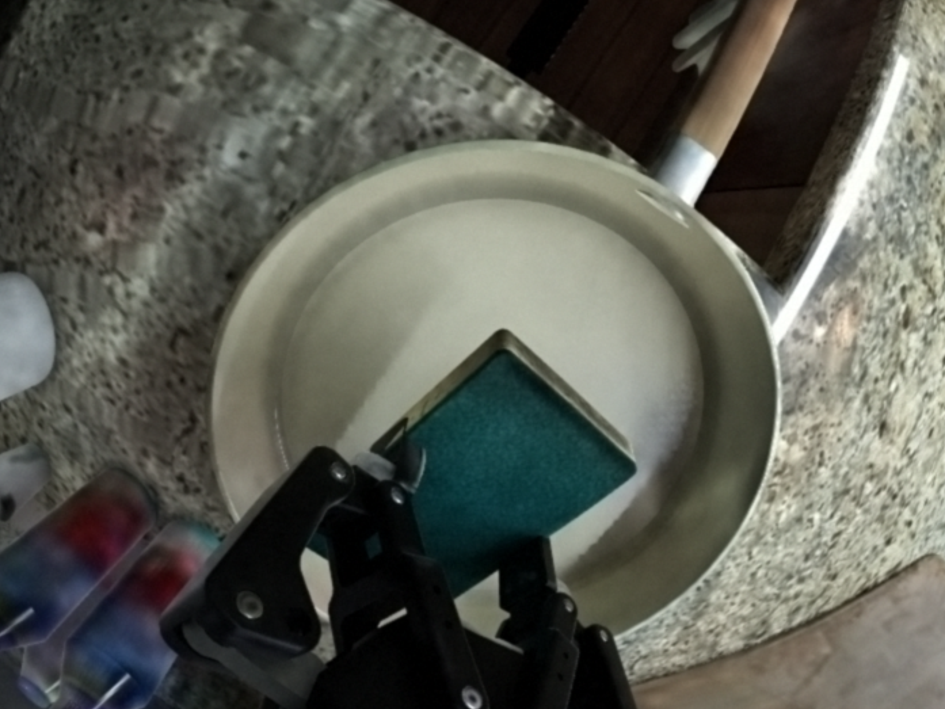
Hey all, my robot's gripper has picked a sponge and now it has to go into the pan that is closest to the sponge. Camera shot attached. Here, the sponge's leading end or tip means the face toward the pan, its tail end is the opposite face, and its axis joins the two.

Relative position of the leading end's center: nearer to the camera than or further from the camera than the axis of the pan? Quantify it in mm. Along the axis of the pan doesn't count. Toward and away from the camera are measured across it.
14.4 mm nearer
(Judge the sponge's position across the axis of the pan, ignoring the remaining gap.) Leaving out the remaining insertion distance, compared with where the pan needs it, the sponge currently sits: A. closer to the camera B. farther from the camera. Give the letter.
A
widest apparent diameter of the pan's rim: 564 px
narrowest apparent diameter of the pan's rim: 511 px
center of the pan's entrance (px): (499, 472)
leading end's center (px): (464, 480)
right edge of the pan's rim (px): (772, 443)
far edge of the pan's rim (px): (500, 664)
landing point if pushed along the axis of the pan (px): (466, 445)
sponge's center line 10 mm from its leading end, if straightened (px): (464, 493)
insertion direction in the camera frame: [0.02, -0.16, 0.99]
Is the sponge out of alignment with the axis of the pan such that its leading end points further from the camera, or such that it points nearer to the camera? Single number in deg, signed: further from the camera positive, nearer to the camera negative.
-10.1
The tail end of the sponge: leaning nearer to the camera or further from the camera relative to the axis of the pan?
further
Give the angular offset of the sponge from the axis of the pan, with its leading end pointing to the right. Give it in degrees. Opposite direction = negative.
-0.3
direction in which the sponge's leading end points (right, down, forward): [0.01, -0.33, 0.95]
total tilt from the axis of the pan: 10.2°
